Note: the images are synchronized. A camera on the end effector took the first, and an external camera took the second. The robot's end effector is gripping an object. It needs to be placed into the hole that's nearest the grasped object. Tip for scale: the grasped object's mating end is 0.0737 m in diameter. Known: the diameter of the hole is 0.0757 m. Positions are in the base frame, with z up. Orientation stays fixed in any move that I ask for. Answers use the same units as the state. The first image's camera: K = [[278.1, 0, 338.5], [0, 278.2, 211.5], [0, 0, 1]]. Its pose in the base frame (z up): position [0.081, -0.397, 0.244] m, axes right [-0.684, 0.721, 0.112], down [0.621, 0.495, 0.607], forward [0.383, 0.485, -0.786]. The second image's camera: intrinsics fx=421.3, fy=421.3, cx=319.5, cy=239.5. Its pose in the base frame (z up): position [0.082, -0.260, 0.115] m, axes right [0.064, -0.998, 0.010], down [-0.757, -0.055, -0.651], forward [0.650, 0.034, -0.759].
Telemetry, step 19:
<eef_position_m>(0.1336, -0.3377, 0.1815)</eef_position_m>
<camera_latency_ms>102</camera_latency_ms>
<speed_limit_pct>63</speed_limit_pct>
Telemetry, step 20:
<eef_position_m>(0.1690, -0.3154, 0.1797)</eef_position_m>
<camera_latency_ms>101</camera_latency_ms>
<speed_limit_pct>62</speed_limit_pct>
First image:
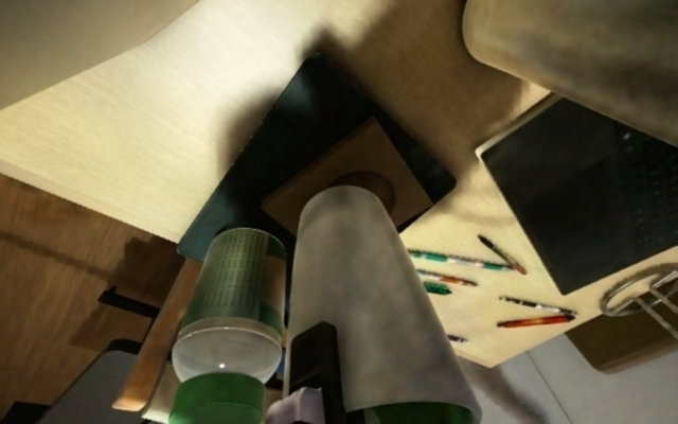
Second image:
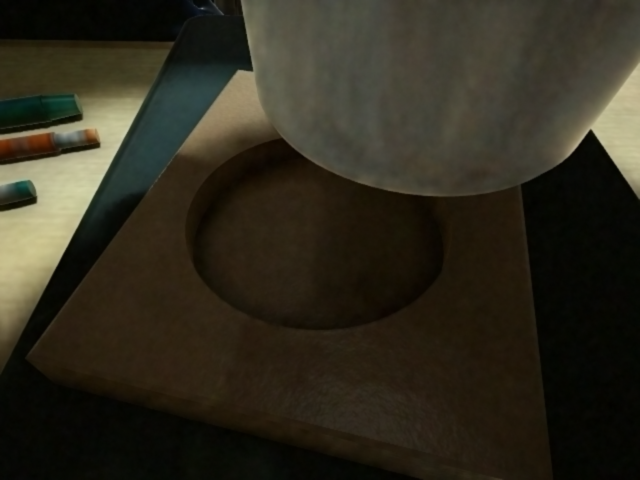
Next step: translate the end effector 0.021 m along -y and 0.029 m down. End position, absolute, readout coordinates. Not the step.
(0.1690, -0.3364, 0.1507)
